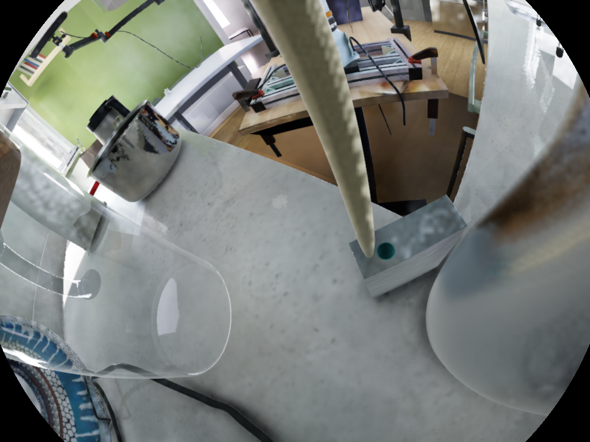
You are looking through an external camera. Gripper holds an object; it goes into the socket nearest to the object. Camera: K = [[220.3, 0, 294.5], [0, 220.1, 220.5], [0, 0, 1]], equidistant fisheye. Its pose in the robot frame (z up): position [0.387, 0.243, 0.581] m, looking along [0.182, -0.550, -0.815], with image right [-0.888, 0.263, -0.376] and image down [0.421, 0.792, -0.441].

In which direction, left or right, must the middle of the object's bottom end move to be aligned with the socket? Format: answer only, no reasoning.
Right
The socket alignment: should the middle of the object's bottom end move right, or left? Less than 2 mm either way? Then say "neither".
Right
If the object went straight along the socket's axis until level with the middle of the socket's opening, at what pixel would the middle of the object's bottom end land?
[369, 257]
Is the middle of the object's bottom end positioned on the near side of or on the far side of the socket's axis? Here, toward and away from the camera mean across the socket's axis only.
Near side
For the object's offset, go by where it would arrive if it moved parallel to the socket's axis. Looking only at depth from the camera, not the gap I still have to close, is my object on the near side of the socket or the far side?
It's on the near side.
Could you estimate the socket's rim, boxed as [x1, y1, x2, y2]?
[377, 242, 394, 259]
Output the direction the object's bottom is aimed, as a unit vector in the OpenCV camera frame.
[0.36, 0.43, 0.83]
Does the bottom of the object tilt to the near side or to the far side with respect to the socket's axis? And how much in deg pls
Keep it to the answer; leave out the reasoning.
1 degree to the far side
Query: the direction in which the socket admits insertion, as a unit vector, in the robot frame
[0.00, 0.00, -1.00]
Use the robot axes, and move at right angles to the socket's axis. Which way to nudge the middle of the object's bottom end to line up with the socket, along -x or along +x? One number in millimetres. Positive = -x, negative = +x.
6.5
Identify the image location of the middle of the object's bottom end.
[369, 254]
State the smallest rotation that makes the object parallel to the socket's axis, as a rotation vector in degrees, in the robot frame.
[1, 1, 0]
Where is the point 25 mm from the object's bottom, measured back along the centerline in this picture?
[363, 226]
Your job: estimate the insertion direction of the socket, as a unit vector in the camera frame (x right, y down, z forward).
[0.38, 0.44, 0.81]
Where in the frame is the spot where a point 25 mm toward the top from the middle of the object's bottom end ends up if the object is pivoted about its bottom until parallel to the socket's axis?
[362, 225]
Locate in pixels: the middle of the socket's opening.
[385, 250]
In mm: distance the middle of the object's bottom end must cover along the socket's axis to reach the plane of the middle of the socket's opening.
3.0 mm
